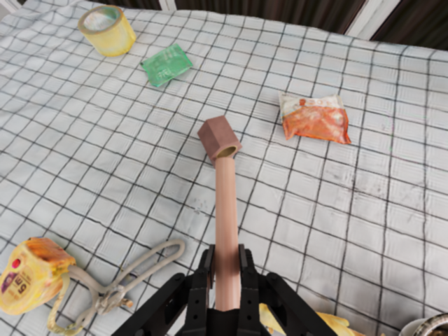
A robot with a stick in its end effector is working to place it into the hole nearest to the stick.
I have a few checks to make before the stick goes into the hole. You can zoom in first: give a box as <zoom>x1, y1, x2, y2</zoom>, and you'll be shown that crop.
<zoom>200, 120, 300, 220</zoom>
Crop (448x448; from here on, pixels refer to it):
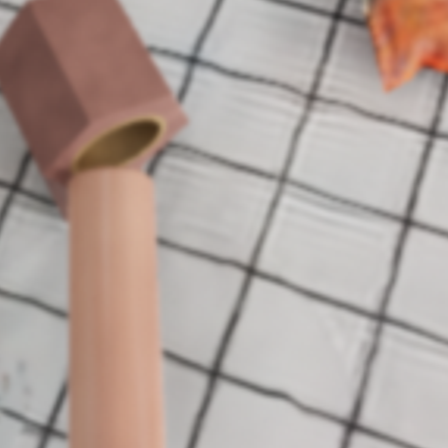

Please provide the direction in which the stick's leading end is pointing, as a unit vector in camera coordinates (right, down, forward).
[-0.02, -0.95, 0.32]

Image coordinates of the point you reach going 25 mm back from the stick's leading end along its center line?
[112, 261]

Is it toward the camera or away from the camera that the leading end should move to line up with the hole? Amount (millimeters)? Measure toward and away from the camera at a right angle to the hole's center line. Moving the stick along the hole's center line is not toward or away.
Unclear from this view: probably between 4 mm toward and 7 mm away. A closer look or another angle would help.

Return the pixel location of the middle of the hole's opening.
[118, 147]

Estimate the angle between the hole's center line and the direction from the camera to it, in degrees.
68

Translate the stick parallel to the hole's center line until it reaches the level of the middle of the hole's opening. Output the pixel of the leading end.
[99, 159]

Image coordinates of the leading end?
[110, 181]

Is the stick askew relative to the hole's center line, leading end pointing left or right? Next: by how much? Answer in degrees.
24 degrees right

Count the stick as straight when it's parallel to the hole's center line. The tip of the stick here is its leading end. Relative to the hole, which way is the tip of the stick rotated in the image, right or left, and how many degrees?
Right, 24 degrees

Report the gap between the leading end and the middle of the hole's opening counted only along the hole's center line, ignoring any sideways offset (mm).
8

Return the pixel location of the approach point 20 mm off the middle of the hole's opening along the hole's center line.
[148, 202]
